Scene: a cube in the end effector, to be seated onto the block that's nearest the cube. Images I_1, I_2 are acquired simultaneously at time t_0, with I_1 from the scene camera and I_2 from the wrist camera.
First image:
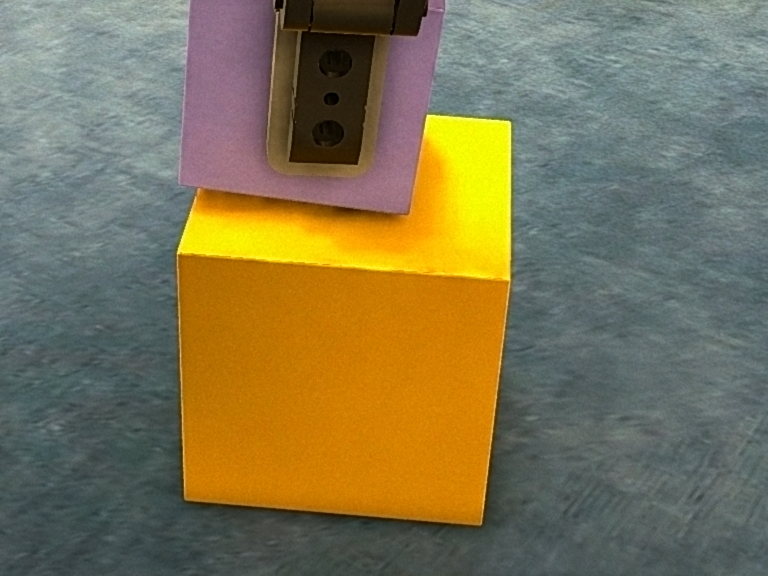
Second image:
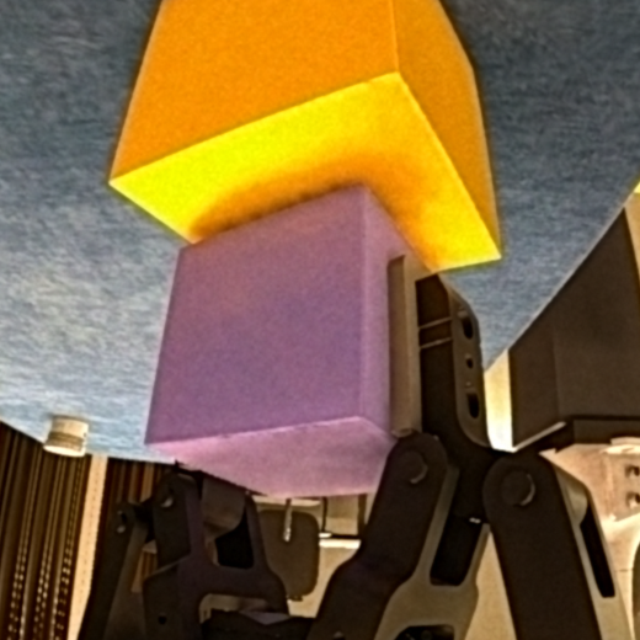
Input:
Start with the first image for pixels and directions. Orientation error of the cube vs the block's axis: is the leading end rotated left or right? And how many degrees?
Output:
5° left

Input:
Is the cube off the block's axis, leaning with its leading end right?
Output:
no

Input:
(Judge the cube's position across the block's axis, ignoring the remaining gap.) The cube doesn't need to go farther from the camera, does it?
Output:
No, it doesn't.

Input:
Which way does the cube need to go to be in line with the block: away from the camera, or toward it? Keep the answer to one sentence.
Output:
It needs to go toward the camera.

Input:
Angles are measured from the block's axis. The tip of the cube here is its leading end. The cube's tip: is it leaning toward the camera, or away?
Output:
away

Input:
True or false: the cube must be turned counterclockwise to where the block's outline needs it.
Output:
False

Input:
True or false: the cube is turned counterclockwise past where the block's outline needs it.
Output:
True

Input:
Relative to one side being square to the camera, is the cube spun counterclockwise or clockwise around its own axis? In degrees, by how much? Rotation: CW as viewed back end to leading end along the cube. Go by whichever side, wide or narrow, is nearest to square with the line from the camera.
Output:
1° clockwise

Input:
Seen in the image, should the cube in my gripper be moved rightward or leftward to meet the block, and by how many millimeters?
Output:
Rightward, 12.5 mm

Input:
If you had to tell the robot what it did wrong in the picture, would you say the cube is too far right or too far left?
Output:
I'd say it's too far left.
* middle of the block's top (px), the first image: (357, 181)
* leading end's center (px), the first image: (303, 139)
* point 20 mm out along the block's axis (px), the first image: (360, 102)
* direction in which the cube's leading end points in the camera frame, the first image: [-0.13, 0.78, 0.61]
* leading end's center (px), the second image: (319, 271)
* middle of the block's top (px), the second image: (319, 220)
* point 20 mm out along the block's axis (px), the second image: (315, 298)
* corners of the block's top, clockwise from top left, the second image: (106, 183), (400, 71), (502, 258), (273, 302)
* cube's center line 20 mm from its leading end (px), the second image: (316, 344)
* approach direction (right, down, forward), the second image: [0.09, -0.91, 0.40]
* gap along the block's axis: 5.7 mm
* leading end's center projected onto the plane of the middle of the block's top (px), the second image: (320, 251)
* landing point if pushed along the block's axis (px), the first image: (302, 161)
